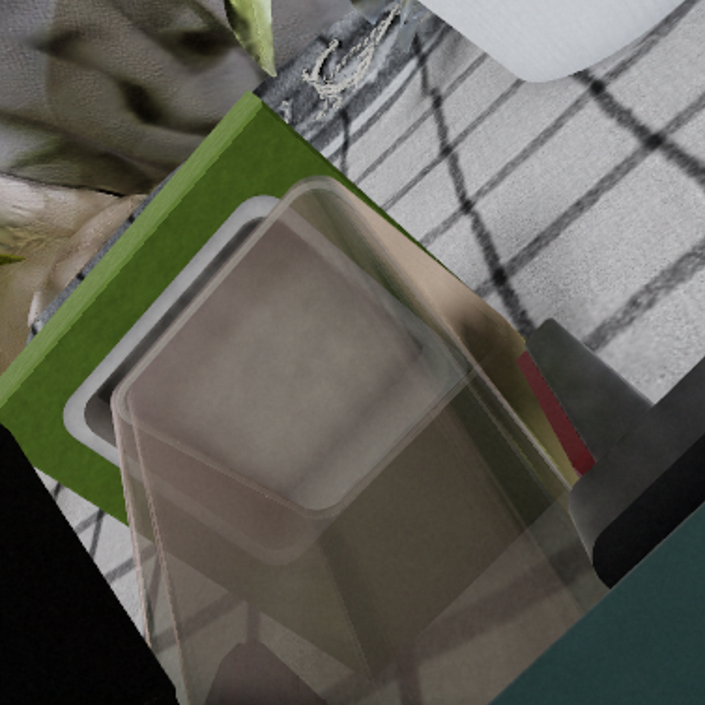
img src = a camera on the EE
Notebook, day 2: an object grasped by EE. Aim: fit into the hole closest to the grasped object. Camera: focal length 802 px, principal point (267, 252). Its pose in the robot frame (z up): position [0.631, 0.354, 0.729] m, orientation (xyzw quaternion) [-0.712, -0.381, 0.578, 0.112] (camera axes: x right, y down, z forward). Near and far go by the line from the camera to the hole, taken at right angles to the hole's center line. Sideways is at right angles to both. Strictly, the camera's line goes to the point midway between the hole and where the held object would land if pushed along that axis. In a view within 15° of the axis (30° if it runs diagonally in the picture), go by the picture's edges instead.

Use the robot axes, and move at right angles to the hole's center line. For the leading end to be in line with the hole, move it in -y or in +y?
-y

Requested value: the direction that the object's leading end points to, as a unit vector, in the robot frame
[-0.98, -0.10, 0.16]

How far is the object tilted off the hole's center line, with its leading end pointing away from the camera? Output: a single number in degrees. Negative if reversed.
-10

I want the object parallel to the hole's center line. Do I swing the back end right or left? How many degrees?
left, 1 degree

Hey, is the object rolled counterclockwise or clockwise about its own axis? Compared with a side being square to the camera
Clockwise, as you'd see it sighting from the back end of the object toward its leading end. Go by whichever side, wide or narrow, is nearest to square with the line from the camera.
counterclockwise

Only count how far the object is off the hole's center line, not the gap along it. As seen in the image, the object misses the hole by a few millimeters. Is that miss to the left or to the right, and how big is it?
To the right, 10.7 mm

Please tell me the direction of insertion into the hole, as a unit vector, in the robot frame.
[-0.99, -0.17, 0.00]

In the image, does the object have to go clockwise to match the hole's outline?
Yes.

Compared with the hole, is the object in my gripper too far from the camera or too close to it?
It's too close to the camera.

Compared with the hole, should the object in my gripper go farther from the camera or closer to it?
It should go farther from the camera.

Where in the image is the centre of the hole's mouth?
(272, 394)

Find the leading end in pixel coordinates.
(318, 366)

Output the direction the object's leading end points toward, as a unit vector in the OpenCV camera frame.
[-0.23, -0.44, 0.87]

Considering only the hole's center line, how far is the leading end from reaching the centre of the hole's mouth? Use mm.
17.9 mm

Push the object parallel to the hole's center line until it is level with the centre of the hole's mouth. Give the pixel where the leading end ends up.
(300, 330)
